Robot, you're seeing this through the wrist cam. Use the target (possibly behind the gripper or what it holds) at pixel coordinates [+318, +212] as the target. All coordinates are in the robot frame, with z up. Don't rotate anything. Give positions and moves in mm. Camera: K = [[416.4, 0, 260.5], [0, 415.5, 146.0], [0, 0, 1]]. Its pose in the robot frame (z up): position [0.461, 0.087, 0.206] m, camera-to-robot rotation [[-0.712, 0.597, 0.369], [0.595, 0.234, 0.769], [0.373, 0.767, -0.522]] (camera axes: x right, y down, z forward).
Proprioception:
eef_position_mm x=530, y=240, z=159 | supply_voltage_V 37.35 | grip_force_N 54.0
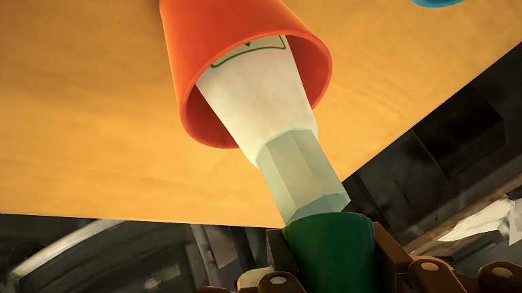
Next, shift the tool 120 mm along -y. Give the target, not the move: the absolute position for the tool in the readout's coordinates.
x=530, y=120, z=159
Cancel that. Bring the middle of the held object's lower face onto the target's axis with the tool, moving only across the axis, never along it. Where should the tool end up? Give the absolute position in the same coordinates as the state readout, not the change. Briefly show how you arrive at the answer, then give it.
Now at x=530, y=240, z=159
Move by x=2, y=3, z=0
x: 530 + 2 = 532
y: 240 + 3 = 243
z: 159 + 0 = 159
=> x=532, y=243, z=159
